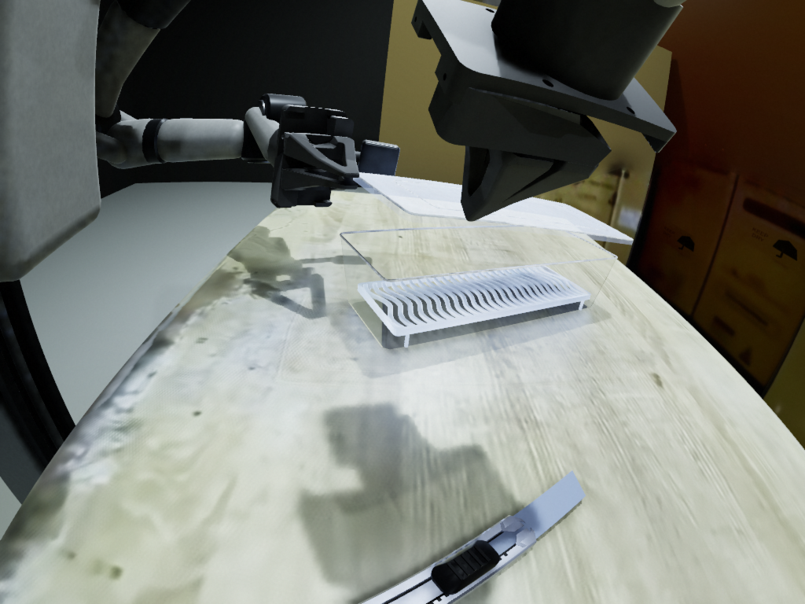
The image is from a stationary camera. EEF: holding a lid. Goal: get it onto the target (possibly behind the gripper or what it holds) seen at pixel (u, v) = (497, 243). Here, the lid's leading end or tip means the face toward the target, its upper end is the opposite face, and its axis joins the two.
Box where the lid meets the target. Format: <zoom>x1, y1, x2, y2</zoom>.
<zoom>220, 90, 680, 550</zoom>
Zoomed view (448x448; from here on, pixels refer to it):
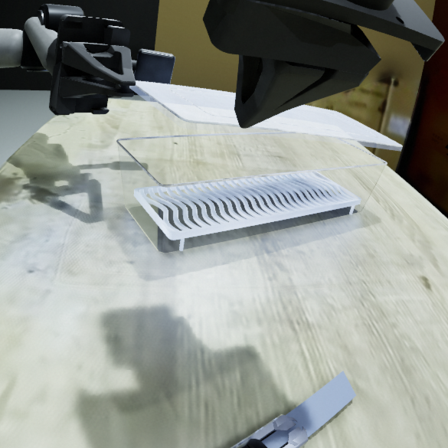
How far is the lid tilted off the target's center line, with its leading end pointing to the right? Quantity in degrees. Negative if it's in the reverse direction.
-6.2
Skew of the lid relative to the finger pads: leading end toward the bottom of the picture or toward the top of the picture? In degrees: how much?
Unclear from this view: probably between 76.0° down and 113.0° down. A closer look or another angle would help.
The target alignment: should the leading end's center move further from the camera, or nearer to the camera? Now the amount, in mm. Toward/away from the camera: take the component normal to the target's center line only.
Can't tell exactly from this view: probably between 11.0 mm nearer and 3.0 mm further. I'd look again from closer, or from another side.
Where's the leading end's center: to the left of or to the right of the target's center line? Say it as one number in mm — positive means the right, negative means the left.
+9.9
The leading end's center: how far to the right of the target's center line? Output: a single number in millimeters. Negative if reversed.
+9.9
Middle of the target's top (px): (269, 150)
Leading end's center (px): (286, 119)
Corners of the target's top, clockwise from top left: (113, 139), (325, 131), (390, 163), (160, 186)
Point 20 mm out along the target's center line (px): (273, 130)
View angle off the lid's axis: 79.3°
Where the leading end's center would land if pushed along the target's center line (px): (280, 149)
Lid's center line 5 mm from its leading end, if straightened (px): (287, 114)
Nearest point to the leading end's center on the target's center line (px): (275, 119)
